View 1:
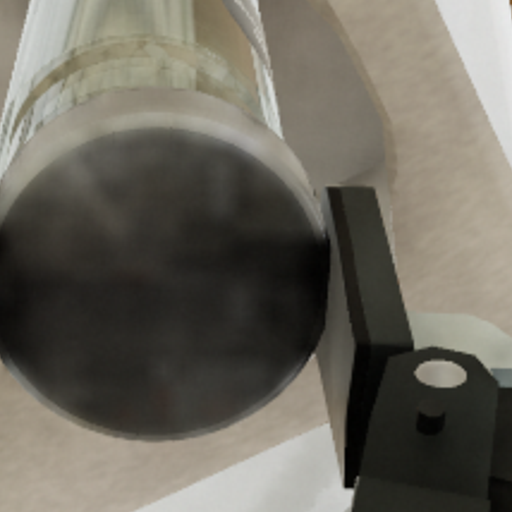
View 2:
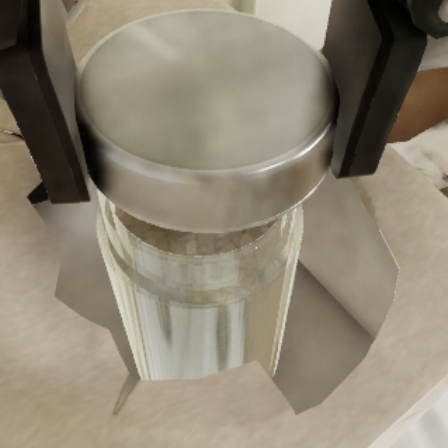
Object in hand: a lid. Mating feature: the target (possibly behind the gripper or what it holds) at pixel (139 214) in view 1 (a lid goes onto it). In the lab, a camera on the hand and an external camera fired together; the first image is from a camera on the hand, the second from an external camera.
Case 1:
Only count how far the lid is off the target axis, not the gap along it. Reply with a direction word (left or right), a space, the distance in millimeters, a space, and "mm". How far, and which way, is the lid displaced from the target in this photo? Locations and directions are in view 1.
right 2.2 mm

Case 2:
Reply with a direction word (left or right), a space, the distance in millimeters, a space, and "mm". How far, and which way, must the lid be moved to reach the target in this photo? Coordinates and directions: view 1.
left 2.2 mm

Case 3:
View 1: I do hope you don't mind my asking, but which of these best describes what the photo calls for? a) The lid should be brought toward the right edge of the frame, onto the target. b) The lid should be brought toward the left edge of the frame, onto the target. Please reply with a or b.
b

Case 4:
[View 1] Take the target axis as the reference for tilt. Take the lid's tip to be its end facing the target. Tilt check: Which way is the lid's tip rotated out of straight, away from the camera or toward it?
The tip is rotated 7° away from the camera.

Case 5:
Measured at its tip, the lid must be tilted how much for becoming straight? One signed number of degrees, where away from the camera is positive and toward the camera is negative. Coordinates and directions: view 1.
-7°

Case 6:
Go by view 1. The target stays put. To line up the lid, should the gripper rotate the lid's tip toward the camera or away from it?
Rotate the tip 7° toward the camera.
